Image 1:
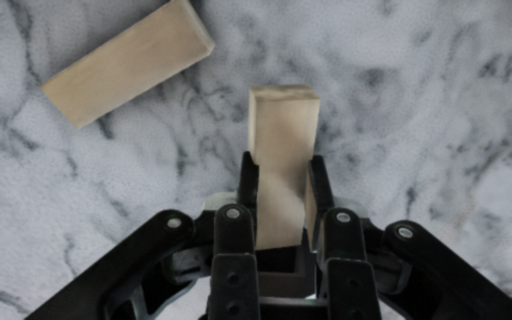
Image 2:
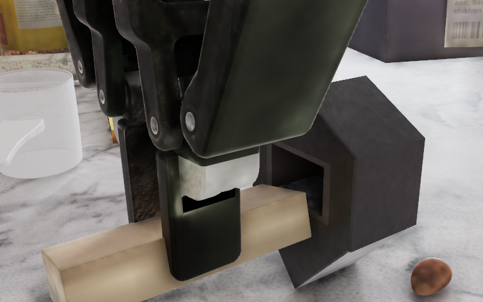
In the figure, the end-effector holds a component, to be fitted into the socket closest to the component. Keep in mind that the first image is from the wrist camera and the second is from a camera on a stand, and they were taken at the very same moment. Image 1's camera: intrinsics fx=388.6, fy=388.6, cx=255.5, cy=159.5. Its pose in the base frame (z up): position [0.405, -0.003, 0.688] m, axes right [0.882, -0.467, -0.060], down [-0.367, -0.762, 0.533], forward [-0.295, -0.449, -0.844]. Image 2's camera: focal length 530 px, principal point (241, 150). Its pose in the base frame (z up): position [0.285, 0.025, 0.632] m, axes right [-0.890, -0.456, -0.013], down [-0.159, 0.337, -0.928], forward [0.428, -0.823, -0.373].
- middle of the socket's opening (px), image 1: (269, 258)
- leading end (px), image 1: (272, 237)
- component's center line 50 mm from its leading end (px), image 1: (279, 148)
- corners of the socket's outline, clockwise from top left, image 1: (242, 243), (296, 246), (298, 273), (239, 270)
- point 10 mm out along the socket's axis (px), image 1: (270, 242)
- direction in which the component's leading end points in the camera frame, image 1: [-0.03, 0.84, 0.54]
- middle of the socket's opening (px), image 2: (295, 178)
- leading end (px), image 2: (286, 208)
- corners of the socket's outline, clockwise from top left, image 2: (271, 143), (323, 167), (322, 216), (271, 188)
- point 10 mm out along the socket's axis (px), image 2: (270, 186)
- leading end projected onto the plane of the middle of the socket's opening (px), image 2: (293, 206)
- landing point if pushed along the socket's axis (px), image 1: (272, 241)
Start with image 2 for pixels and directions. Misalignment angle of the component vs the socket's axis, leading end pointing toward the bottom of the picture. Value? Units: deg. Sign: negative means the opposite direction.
0.3
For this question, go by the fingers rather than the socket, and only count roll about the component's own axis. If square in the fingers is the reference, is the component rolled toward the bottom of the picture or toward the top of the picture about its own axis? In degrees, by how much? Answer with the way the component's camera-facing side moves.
up, 12.9°
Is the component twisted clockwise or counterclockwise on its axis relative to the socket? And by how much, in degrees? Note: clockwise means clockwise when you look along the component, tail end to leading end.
counterclockwise, 13.7°
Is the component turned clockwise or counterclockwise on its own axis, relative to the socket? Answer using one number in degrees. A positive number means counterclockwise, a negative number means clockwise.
13.7
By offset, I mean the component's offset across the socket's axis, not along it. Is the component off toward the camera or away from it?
away
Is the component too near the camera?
No
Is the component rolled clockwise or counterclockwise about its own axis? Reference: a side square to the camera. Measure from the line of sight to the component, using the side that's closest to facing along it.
clockwise
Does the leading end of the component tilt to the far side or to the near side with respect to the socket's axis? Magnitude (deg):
near side, 0.3°
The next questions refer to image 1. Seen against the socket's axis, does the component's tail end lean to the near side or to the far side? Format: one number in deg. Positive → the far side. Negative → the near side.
-0.1
